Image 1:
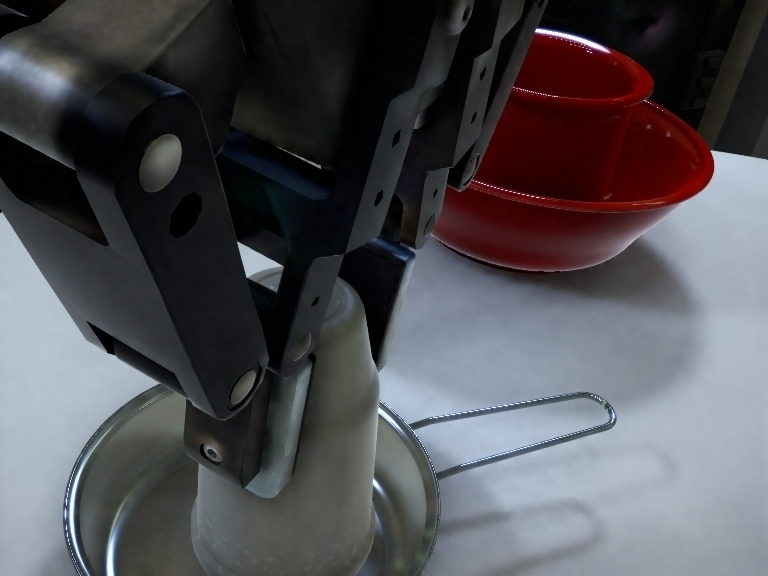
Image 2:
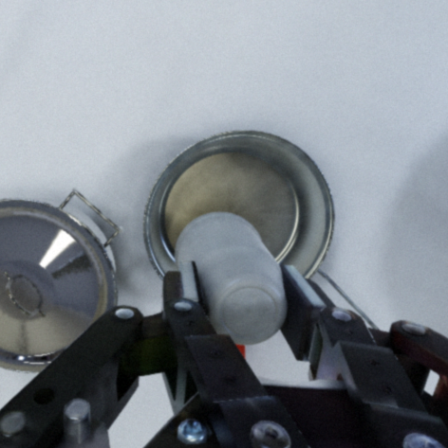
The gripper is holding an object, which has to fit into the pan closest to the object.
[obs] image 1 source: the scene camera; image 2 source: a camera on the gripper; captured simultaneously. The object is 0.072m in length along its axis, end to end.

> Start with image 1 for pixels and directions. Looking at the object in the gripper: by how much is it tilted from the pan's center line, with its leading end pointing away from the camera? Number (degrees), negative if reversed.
-0.3
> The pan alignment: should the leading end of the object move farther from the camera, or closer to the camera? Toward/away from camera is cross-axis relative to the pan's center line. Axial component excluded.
farther
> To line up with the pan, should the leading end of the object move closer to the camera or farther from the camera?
farther
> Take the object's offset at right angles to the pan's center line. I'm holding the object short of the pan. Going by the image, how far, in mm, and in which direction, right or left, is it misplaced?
7.0 mm, right
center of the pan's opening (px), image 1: [259, 483]
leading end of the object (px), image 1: [284, 526]
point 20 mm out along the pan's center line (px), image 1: [262, 431]
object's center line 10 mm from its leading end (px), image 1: [285, 500]
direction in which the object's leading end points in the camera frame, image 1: [-0.11, 0.81, 0.57]
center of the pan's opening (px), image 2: [237, 227]
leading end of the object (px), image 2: [217, 253]
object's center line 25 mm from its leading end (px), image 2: [225, 269]
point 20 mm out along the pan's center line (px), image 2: [245, 237]
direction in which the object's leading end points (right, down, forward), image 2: [0.06, -0.24, 0.97]
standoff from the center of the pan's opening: 0.24 cm
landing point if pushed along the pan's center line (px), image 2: [217, 252]
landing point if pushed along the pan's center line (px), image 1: [283, 532]
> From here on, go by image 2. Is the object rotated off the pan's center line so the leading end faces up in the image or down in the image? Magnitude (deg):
0.9° down
